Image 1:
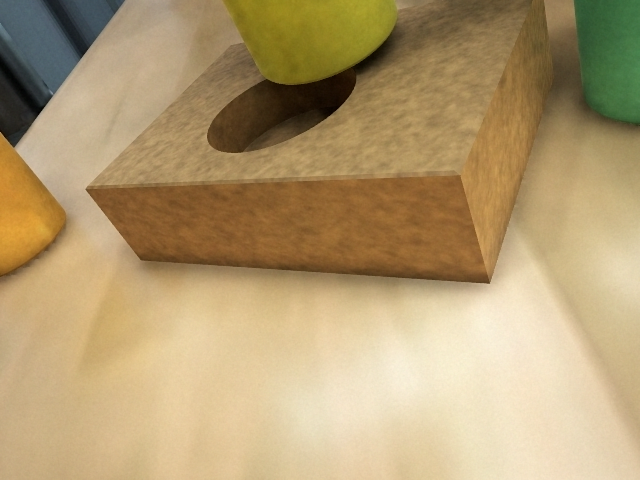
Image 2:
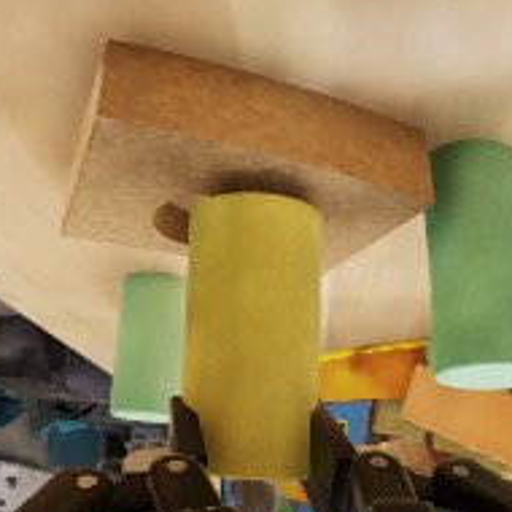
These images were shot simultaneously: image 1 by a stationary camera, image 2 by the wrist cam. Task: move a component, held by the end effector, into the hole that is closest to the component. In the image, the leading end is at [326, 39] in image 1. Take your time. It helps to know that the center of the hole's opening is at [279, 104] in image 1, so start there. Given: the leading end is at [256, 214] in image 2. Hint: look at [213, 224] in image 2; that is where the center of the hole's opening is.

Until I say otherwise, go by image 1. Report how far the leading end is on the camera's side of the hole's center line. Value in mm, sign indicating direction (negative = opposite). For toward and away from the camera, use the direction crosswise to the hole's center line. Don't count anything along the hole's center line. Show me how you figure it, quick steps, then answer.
Image 1: leading end at [326, 39], hole at [279, 104]
Image 2: leading end at [256, 214], hole at [213, 224]
Let g be the gap along the axis, d the offset away from image 1's camera, and s the offset to the right in image 1
s ≈ 17.1 mm
In image 1 it looks 9.6 mm out along the axis: 0.92 g + 0.38 d - 0.02 s = 9.6
In image 2 it looks -3.7 mm out along the axis: 0.9 g - 0.42 d - 0.13 s = -3.7
Solving: g = 5.0 mm, d = 14.1 mm
So: -14.1
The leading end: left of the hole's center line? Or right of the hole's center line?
Right
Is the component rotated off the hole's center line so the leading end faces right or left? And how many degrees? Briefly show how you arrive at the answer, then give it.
Leading end at [326, 39]
10 mm back along its center line: [311, 3]
If it were straight, that would be at [312, 1]
The difference has a component of 1.5 px left
At about 4.11 px/mm, that's 1.5 / 4.11 = 0.4 mm
Its back end leans asin(0.4 / 10) = 2° that way, so its leading end points right
So: Right, 2°
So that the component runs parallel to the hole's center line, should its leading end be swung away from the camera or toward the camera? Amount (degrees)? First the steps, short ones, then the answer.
Leading end at [326, 39]
10 mm back along its center line: [311, 3]
If it were straight, that would be at [312, 1]
The difference has a component of 1.5 px toward the camera
At about 1.17 px/mm, that's 1.5 / 1.17 = 1.3 mm
Its back end leans asin(1.3 / 10) = 7° that way, so its leading end points away from the camera
So: Toward, 7°
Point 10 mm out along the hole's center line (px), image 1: [262, 67]
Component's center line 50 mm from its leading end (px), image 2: [249, 387]
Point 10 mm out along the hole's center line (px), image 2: [212, 253]
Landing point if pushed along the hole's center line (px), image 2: [256, 199]
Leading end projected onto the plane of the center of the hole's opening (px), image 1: [333, 56]
